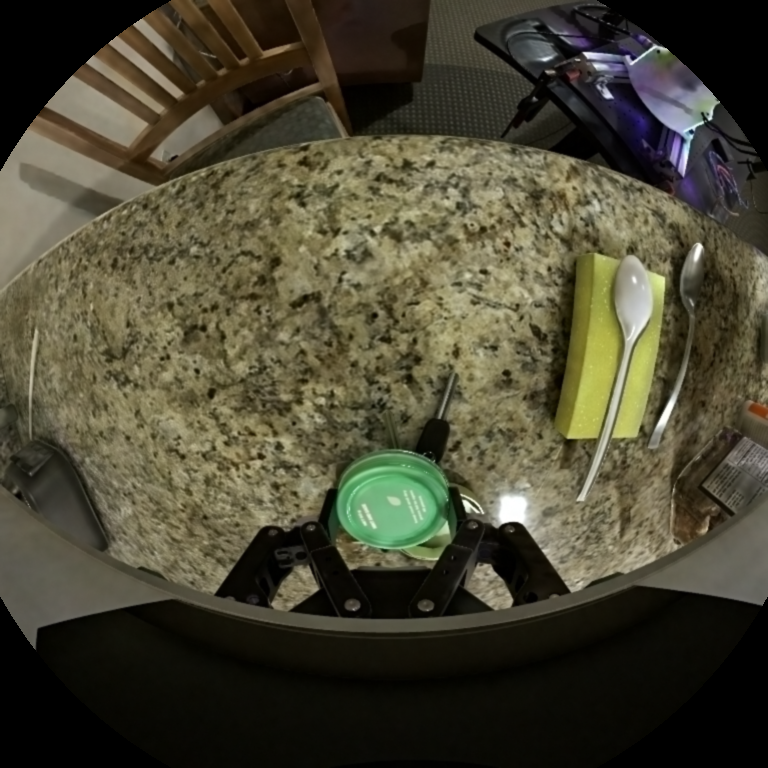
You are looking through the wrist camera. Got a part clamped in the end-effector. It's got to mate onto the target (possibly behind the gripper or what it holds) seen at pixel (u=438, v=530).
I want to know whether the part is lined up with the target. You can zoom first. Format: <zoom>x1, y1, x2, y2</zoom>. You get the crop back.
<zoom>220, 340, 570, 690</zoom>
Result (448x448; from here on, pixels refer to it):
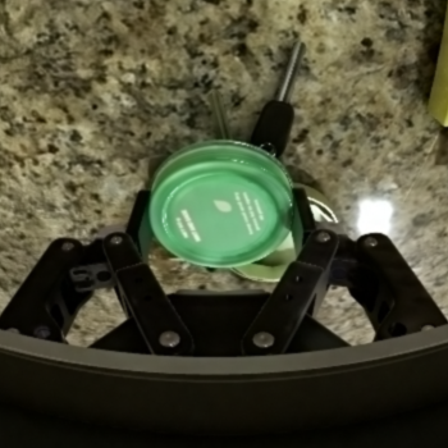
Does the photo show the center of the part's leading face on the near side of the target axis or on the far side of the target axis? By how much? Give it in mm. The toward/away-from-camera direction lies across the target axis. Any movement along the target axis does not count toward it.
Near side, 34.6 mm
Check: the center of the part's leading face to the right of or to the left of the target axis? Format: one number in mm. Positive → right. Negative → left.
-28.3
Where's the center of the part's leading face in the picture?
(221,201)
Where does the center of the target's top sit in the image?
(279,244)
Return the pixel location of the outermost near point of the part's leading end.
(213,139)
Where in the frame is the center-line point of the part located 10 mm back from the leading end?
(221,214)
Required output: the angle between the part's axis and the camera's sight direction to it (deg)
38°
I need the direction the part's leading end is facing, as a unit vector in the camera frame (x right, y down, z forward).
[0.03, -0.29, 0.96]
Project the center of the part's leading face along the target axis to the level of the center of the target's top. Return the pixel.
(221,200)
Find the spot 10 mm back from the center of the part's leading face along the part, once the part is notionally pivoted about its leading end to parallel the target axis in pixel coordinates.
(221,214)
